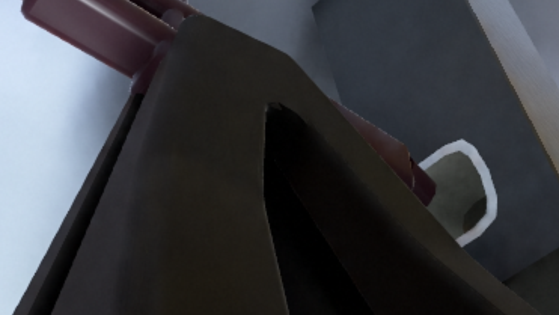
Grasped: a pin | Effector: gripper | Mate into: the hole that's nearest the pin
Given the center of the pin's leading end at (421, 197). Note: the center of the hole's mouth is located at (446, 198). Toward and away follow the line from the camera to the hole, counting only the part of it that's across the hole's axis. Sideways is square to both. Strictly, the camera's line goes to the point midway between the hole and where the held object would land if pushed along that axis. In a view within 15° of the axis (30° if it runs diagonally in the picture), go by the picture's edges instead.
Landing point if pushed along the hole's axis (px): (452, 215)
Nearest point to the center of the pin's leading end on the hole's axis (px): (415, 179)
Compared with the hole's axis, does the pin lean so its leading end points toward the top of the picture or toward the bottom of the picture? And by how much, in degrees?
1 deg down
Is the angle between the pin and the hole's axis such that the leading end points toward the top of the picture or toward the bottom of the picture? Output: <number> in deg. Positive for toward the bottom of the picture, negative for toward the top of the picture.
1
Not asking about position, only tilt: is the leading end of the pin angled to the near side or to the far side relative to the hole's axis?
Near side
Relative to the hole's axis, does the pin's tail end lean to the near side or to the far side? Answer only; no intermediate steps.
Far side
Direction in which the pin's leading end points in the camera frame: [0.77, 0.46, 0.44]
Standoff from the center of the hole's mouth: 7.3 mm
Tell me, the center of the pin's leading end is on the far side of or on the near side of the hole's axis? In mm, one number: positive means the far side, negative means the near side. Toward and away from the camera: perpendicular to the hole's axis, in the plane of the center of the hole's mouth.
-2.4
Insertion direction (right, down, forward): [0.66, 0.37, 0.66]
